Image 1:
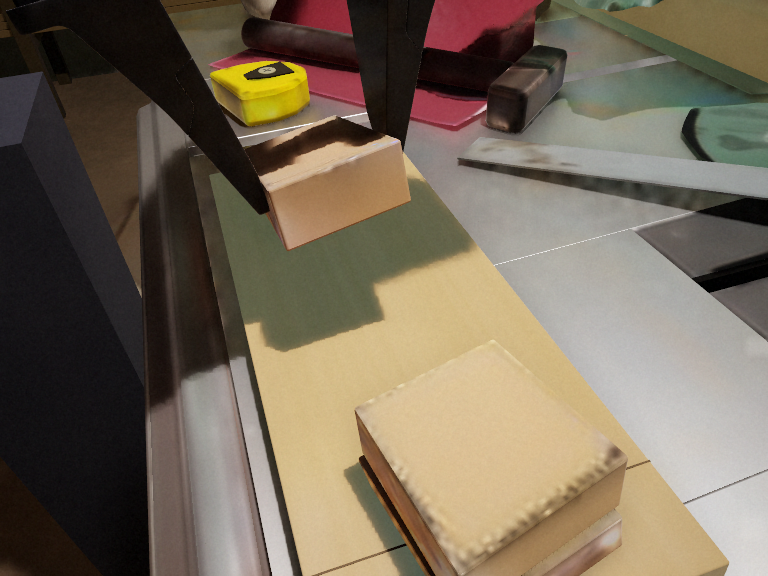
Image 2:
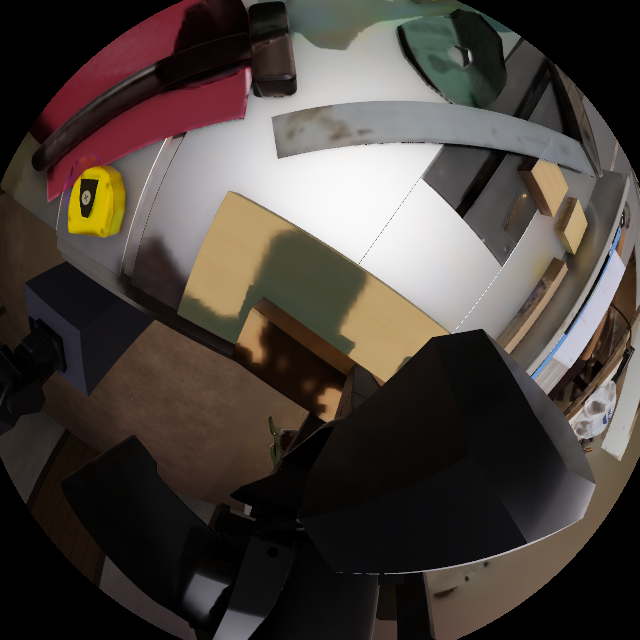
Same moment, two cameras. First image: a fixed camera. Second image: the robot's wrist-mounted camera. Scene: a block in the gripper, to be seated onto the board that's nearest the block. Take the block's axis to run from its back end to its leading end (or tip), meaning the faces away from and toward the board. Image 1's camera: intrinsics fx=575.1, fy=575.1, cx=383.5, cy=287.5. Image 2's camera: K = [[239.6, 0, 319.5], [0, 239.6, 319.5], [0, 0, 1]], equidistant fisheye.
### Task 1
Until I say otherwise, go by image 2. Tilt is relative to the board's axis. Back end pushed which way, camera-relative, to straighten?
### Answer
Away from the camera.
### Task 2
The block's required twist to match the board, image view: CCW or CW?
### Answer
CW
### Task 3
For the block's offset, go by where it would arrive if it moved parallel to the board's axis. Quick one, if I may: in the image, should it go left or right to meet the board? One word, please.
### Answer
right
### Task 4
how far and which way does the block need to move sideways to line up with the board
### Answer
25.5 mm right
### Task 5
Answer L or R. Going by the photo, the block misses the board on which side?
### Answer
L
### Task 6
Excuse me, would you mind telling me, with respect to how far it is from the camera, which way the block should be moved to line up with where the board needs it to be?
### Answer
Farther from the camera
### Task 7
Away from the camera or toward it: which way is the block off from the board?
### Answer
toward
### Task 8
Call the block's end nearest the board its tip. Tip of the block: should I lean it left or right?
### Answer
Left.
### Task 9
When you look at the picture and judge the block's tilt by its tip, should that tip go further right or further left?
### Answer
The tip should go further left.
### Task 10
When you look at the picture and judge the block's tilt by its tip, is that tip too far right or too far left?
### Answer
The tip is too far right.
